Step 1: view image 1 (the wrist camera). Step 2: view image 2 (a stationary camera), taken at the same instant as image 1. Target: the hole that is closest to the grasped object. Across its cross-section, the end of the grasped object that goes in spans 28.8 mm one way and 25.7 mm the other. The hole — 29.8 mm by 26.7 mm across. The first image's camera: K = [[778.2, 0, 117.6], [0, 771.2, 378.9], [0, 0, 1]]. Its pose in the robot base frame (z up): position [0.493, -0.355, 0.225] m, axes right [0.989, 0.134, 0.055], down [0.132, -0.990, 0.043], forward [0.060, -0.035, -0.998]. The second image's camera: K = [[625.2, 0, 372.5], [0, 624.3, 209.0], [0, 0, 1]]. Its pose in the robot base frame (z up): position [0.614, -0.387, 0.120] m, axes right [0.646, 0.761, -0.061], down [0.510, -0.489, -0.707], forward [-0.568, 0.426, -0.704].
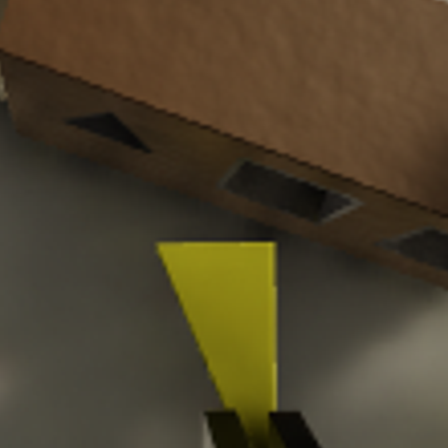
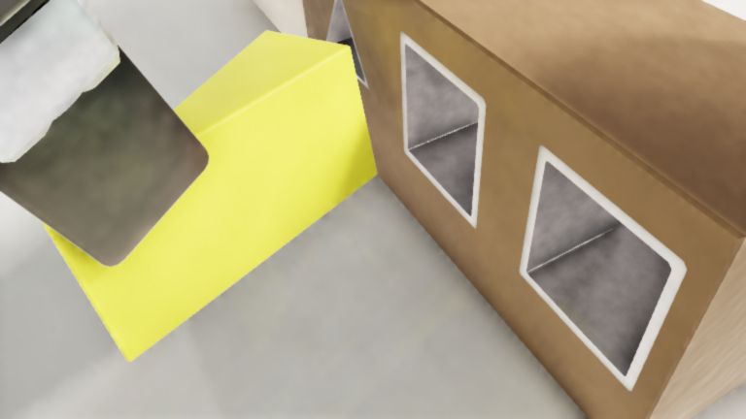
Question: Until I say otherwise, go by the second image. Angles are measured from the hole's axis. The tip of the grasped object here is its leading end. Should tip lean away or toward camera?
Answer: toward
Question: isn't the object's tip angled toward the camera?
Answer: no
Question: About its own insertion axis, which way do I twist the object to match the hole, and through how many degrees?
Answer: Clockwise, through 12.0 degrees.
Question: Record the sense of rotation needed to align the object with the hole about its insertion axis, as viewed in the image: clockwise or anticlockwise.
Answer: clockwise
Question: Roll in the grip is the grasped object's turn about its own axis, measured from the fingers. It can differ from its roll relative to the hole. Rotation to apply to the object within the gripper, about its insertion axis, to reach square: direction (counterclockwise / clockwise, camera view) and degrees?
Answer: clockwise, 8.5°
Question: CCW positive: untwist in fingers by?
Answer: -8.5°
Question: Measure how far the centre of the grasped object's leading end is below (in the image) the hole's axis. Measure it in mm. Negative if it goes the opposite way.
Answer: -14
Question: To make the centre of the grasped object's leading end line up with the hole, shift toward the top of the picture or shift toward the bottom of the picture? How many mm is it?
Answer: 14 mm down
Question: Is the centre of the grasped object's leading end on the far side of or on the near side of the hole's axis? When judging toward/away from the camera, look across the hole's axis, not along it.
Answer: far side
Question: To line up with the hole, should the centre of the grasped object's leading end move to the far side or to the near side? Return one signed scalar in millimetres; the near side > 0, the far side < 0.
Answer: 4
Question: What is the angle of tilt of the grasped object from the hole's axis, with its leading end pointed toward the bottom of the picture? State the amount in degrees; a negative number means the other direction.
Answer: -10.2
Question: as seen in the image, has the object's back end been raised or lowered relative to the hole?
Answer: it's been lowered.
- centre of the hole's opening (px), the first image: (283, 194)
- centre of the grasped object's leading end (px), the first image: (215, 252)
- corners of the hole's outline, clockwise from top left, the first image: (246, 160), (356, 201), (315, 222), (221, 187)
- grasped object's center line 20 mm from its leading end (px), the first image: (215, 338)
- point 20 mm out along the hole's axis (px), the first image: (256, 271)
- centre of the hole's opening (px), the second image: (438, 131)
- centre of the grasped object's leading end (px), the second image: (322, 101)
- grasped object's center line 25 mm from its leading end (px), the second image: (226, 160)
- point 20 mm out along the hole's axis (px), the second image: (356, 164)
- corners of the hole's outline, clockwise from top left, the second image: (404, 42), (479, 104), (471, 217), (407, 151)
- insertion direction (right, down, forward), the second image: [0.87, -0.38, 0.30]
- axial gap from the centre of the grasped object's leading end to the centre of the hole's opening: 21 mm
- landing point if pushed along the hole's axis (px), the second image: (408, 70)
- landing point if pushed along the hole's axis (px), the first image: (245, 169)
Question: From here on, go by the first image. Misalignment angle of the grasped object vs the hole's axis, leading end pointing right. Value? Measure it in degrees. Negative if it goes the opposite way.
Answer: -19.0
